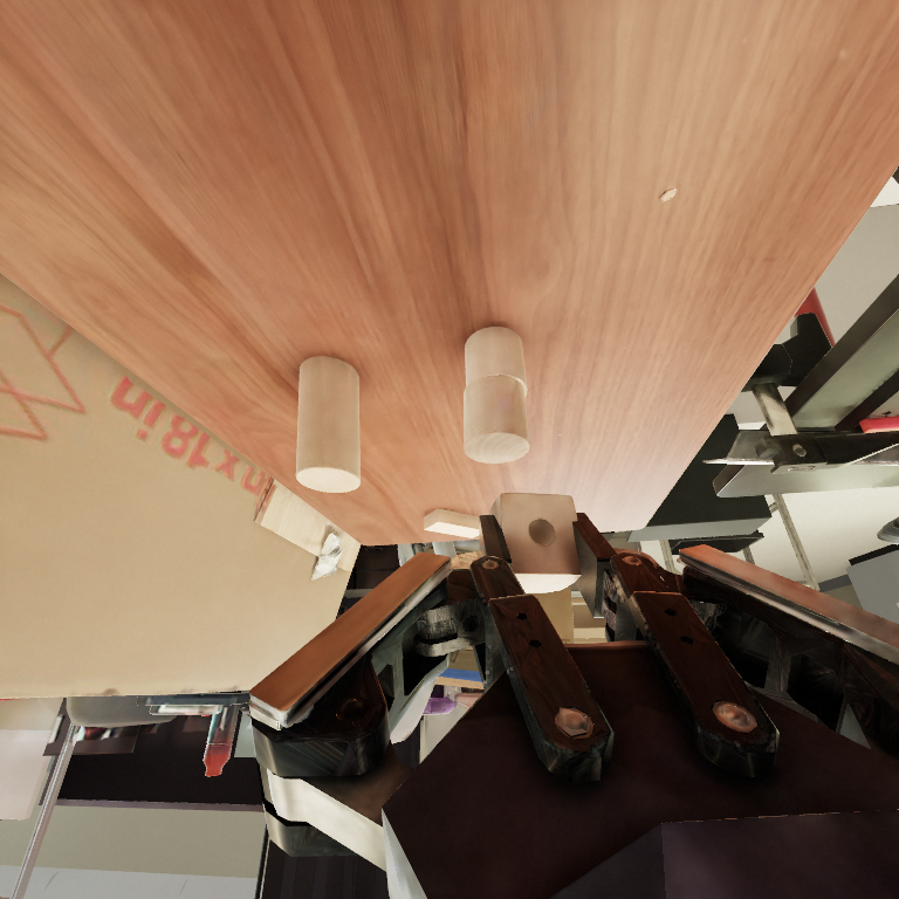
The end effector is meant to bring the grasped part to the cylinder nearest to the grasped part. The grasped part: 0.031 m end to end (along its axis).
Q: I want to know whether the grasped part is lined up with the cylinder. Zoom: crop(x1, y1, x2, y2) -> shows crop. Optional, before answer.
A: crop(420, 400, 640, 620)
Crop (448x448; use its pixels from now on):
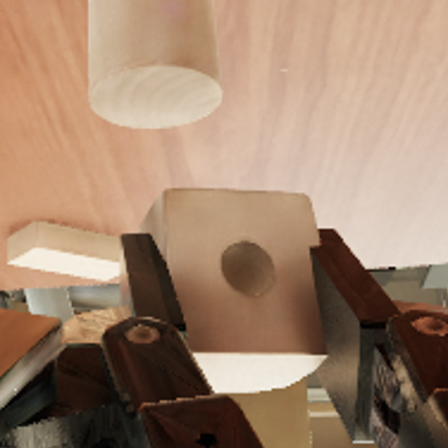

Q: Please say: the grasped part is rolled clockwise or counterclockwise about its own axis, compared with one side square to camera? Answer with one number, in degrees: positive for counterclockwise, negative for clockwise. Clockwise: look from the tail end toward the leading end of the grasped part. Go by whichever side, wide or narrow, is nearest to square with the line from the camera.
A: -20

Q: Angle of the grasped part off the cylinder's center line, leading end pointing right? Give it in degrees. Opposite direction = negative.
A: -1

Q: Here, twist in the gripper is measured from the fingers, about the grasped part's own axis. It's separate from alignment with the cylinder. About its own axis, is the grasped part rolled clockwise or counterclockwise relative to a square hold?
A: clockwise

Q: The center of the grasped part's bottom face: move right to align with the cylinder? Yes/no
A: no

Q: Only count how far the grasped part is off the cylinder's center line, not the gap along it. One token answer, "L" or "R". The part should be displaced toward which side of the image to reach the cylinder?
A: L
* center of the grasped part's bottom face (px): (213, 218)
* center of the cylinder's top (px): (155, 100)
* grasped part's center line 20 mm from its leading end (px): (225, 318)
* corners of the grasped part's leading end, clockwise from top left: (160, 184), (312, 191), (259, 247), (126, 242)
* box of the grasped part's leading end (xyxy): [126, 184, 312, 247]
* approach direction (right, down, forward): [-0.01, -0.88, 0.47]
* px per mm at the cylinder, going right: 4.7
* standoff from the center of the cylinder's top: 28.1 mm
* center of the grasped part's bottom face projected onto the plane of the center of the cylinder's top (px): (201, 94)
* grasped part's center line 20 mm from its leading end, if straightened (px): (223, 319)
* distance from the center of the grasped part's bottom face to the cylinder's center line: 9.9 mm
